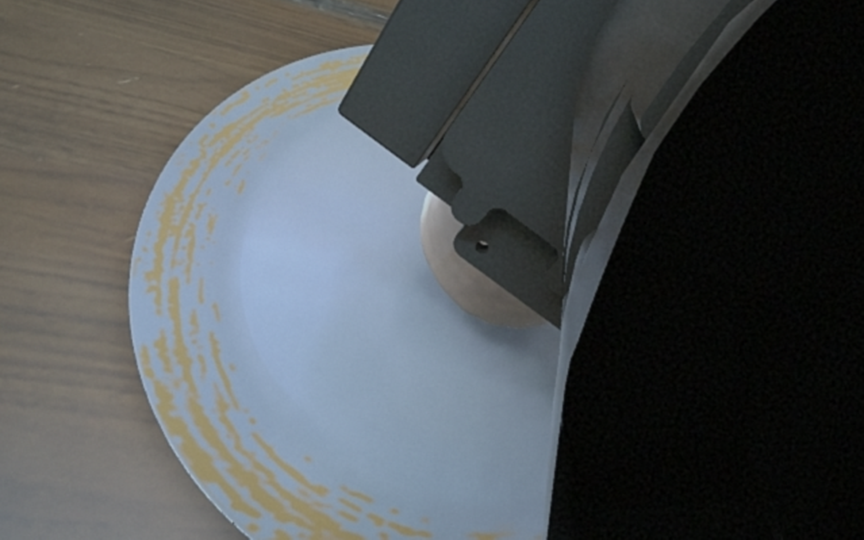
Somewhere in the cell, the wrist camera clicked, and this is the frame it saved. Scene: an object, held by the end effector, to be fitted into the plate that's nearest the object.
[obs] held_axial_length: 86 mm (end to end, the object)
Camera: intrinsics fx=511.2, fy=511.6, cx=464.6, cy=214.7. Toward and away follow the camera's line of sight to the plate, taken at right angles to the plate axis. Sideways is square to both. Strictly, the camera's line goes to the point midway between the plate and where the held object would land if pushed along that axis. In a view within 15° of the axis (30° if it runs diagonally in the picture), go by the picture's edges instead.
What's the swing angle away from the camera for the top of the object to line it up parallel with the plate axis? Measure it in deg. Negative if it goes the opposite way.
3

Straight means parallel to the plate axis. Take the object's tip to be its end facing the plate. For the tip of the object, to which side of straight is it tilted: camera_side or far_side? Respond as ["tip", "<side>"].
["tip", "far_side"]

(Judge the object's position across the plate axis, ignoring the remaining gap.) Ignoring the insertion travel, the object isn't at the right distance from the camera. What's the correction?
Move it farther from the camera.

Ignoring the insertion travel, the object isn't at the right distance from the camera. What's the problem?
It's too close to the camera.

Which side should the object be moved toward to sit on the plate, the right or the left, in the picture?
left

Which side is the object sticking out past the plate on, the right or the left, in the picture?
right

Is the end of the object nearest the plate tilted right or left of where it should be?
left

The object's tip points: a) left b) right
a
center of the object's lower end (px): (503, 240)
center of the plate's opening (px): (477, 240)
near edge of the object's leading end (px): (463, 312)
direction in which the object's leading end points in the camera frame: [-0.39, 0.42, 0.82]
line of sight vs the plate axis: 36°
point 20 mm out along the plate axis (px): (491, 215)
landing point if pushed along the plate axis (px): (489, 263)
